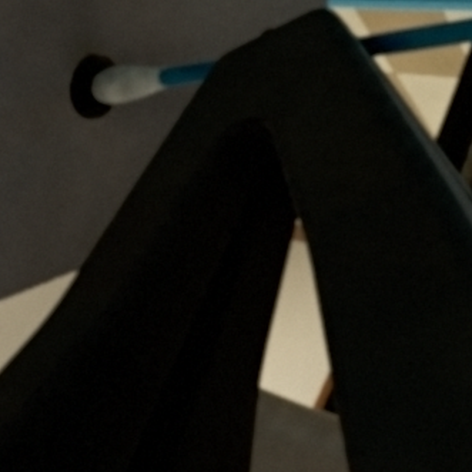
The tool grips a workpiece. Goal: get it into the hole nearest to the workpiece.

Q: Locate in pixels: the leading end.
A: (97, 87)
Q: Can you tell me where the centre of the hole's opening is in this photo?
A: (95, 87)
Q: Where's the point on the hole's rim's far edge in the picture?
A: (119, 92)
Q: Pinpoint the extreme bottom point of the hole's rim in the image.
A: (88, 120)
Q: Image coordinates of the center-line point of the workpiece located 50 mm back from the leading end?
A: (418, 38)
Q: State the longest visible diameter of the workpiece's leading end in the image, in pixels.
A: 30 px
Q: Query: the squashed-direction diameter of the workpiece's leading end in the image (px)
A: 24 px
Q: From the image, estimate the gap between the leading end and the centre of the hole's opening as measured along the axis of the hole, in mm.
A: 0.3 mm
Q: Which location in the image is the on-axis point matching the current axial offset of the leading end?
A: (96, 87)
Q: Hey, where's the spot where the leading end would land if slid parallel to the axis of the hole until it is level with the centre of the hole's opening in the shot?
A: (96, 87)
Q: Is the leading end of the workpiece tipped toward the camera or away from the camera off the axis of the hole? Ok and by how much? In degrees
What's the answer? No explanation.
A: Away, 10°
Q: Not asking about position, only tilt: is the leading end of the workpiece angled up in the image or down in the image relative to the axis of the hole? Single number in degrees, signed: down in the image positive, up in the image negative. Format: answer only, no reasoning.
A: 12
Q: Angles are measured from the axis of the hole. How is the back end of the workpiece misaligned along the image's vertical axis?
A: Tilted up
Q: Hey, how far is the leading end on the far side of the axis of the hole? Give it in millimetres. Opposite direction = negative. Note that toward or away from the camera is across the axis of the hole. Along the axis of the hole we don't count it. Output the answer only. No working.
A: 0.2
